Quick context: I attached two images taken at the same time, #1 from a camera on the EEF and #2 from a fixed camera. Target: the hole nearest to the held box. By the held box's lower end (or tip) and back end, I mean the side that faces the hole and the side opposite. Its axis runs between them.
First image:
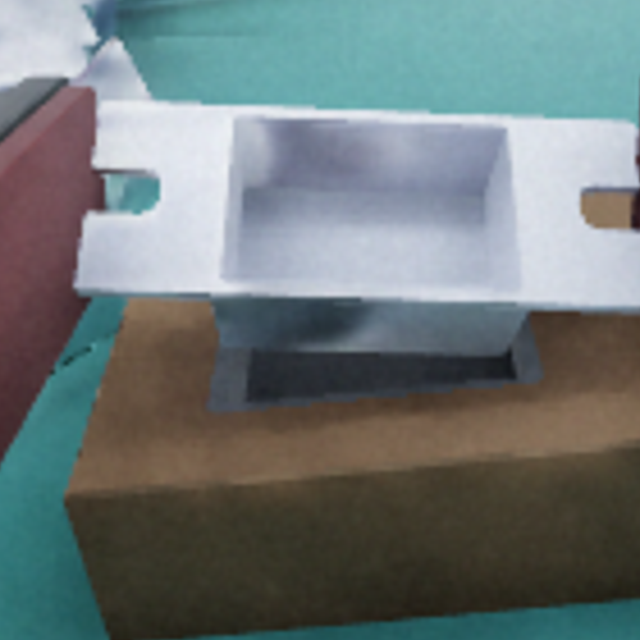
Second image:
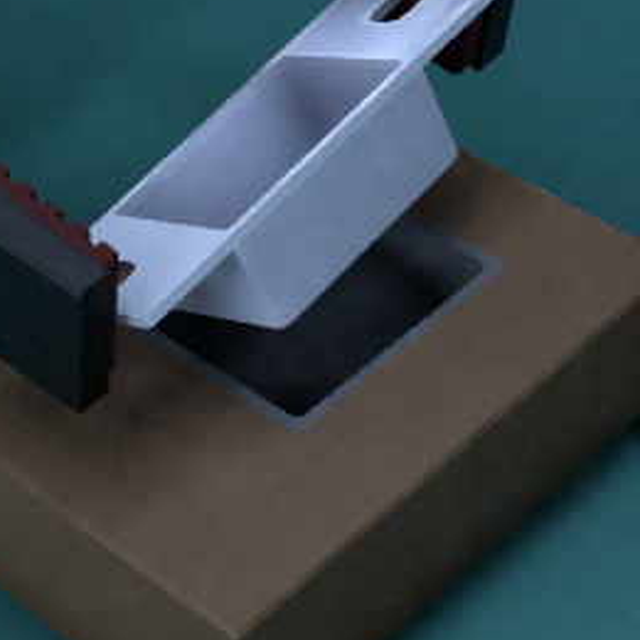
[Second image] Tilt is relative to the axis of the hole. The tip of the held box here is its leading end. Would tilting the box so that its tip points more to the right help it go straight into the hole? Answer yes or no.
no
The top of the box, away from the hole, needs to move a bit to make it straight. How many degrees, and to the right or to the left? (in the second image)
27° to the right
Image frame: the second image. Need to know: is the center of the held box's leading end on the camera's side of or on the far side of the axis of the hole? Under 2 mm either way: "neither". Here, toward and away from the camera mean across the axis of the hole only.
neither
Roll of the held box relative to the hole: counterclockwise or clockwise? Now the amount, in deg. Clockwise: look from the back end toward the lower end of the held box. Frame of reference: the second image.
clockwise, 1°
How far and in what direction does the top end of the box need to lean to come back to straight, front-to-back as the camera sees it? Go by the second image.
11° toward the camera
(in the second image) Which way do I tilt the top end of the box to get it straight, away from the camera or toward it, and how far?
Toward the camera, 11 degrees
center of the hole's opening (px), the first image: (372, 327)
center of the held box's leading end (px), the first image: (363, 268)
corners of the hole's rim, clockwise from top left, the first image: (242, 286), (499, 260), (526, 375), (223, 405)
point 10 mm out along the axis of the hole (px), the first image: (363, 259)
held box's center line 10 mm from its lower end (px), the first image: (369, 222)
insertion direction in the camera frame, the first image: [0.11, 0.86, 0.49]
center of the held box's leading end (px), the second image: (311, 234)
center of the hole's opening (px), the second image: (314, 292)
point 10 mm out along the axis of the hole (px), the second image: (315, 231)
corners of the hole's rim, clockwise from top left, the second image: (139, 318), (328, 177), (489, 266), (298, 420)
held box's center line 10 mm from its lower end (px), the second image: (273, 169)
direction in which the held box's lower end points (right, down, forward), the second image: [0.51, 0.77, 0.37]
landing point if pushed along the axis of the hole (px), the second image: (310, 290)
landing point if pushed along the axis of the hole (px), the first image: (371, 330)
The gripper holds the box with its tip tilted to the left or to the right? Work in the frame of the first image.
The tip is tilted to the left.
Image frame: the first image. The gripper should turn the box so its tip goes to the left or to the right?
So the tip goes to the right.
